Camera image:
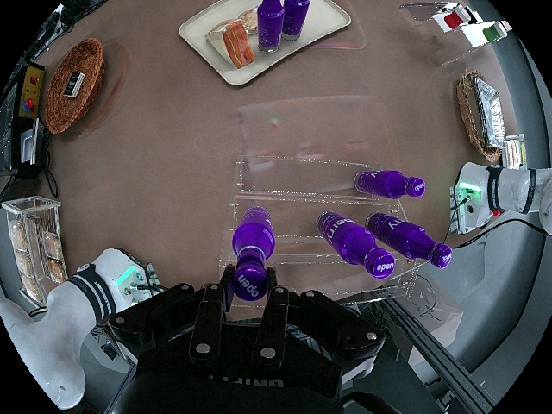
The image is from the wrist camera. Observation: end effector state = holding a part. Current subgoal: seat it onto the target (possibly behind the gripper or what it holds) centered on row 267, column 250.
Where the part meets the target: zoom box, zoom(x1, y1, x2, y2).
zoom(200, 220, 300, 320)
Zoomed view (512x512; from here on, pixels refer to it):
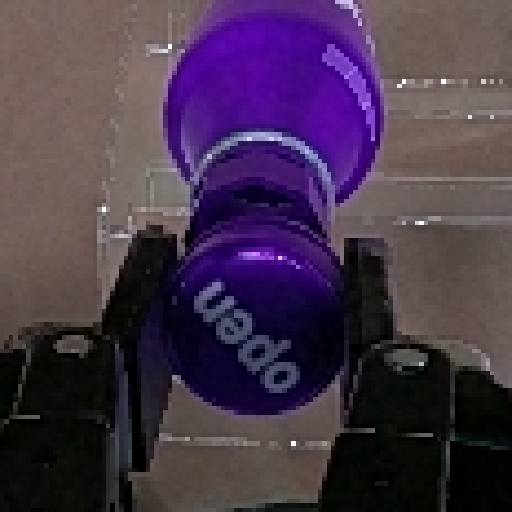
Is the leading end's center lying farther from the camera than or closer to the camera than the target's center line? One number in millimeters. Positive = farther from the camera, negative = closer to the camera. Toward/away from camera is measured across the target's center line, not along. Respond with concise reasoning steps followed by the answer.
Leading end at (262, 301), target at (256, 242)
Gap along the axis ≈ 6.6 mm
Pushed straight on, it lands at (264, 282)
Its miss has a component of 39.0 px farther from the camera
Scale that way ≈ 5.26 px/mm
Offset = 39.0 / 5.26 = 7.4 mm
Answer: 7.4
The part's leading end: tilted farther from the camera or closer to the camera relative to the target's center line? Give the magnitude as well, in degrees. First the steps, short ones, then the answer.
Leading end at (262, 301)
10 mm back along its center line: (257, 319)
If it were straight, that would be at (258, 331)
The difference has a component of 11.4 px closer to the camera
At about 5.5 px/mm, that's 11.4 / 5.5 = 2.1 mm
Its tail end leans asin(2.1 / 10) = 12° that way, so its leading end points farther from the camera
Answer: 12° farther
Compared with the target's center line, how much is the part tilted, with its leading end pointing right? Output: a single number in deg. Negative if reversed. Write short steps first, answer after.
Leading end at (262, 301)
10 mm back along its center line: (257, 319)
If it were straight, that would be at (258, 331)
The difference has a component of 3.0 px left
At about 6.54 px/mm, that's 3.0 / 6.54 = 0.5 mm
Its tail end leans asin(0.5 / 10) = 3° that way, so its leading end points right
Answer: 3
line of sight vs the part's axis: 17°
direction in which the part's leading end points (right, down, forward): [-0.04, 0.06, 1.00]
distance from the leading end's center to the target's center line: 7.7 mm
